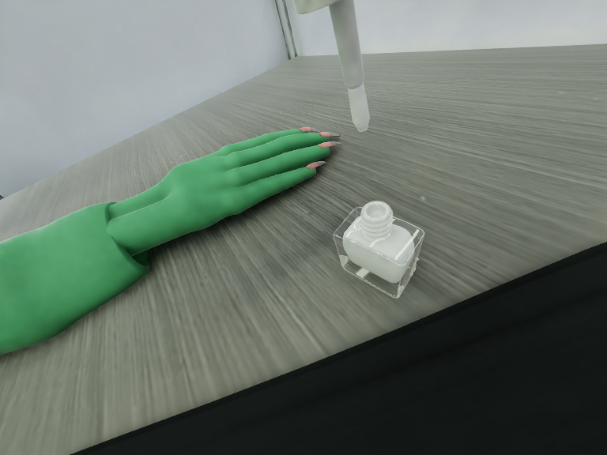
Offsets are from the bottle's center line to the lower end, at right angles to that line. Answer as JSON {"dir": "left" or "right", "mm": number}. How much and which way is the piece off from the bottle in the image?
{"dir": "left", "mm": 3.1}

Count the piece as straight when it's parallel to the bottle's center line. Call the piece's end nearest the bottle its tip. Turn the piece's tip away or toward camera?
toward

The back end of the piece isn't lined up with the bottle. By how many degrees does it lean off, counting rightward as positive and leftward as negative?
-6°

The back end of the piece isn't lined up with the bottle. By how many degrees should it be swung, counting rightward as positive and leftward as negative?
+6°
